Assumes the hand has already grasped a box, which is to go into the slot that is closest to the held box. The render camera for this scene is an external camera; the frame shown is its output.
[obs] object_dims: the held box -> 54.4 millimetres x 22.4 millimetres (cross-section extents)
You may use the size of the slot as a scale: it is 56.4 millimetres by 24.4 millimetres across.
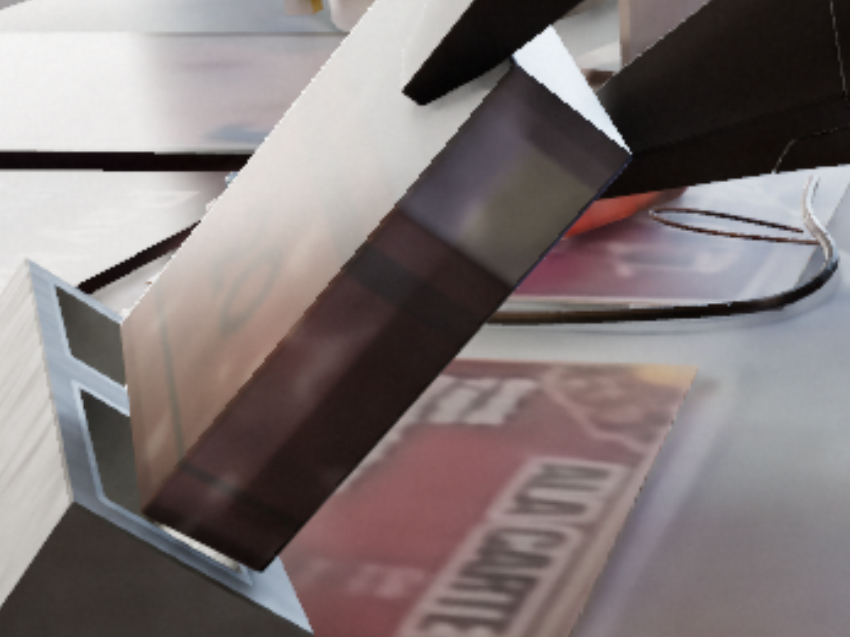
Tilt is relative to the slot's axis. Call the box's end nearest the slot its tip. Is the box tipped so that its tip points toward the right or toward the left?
Its tip points toward the left.
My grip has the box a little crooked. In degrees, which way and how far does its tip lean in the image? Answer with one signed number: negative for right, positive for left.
5°
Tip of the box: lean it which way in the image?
Right
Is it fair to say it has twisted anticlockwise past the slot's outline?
Yes
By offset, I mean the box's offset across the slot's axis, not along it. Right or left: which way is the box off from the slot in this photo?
It's off to the right.
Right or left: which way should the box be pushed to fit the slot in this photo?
It should be pushed to the left.
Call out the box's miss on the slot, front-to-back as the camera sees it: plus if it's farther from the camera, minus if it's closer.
-3.0 mm
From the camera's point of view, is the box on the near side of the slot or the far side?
The near side.
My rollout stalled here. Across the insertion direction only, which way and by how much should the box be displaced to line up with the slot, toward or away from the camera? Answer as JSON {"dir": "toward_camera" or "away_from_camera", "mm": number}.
{"dir": "away_from_camera", "mm": 3.0}
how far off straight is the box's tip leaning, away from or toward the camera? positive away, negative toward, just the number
+14°
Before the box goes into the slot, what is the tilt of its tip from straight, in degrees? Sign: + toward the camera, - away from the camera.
-14°
